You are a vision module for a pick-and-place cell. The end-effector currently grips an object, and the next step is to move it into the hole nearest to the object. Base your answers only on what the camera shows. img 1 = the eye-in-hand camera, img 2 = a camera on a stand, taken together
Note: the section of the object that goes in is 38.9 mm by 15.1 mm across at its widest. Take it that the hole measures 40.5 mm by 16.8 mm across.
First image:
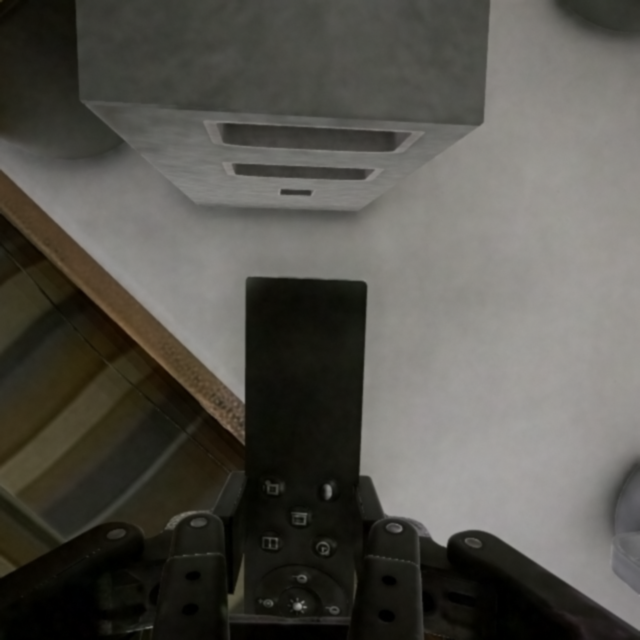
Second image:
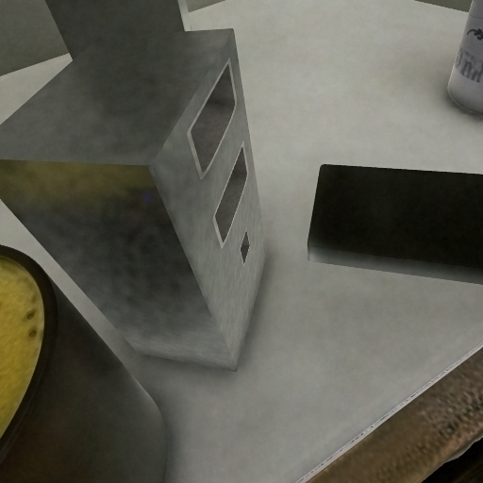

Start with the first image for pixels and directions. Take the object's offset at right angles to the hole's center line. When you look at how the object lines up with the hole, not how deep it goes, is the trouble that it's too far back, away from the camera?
Yes
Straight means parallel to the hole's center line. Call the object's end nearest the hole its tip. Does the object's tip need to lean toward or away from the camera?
It needs to lean away from the camera.
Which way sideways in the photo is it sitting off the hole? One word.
right
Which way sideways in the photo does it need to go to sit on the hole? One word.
left
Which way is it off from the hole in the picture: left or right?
Right
